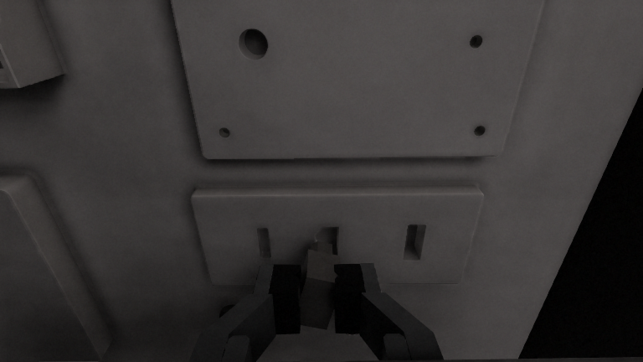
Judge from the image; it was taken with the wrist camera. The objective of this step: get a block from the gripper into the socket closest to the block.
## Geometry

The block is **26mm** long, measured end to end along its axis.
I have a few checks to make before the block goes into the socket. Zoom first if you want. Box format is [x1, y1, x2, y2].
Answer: [260, 210, 390, 340]
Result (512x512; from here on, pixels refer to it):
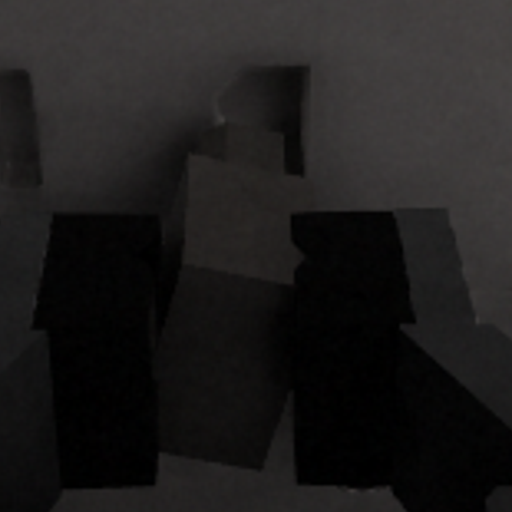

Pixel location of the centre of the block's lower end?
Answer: [224, 190]

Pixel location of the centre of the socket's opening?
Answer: [261, 134]

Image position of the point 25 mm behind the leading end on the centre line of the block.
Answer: [223, 364]

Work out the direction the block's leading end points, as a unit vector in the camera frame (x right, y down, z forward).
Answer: [-0.01, -0.40, 0.92]

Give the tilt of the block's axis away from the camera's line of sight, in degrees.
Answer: 36.4°

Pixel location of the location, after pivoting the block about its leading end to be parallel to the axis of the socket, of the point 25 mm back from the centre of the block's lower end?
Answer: [221, 387]

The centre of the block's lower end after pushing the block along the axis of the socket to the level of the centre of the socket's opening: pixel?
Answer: [225, 145]

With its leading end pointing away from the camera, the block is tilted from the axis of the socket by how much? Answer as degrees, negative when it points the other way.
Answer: 6.2

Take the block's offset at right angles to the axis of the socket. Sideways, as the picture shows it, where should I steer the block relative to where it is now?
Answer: Further right

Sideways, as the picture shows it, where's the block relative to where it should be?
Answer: Too far left

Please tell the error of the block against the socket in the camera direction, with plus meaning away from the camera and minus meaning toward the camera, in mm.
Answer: +1.5 mm

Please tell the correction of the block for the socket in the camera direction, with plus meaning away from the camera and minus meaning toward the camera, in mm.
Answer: -1.5 mm

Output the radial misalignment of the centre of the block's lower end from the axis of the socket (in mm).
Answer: 4.3 mm
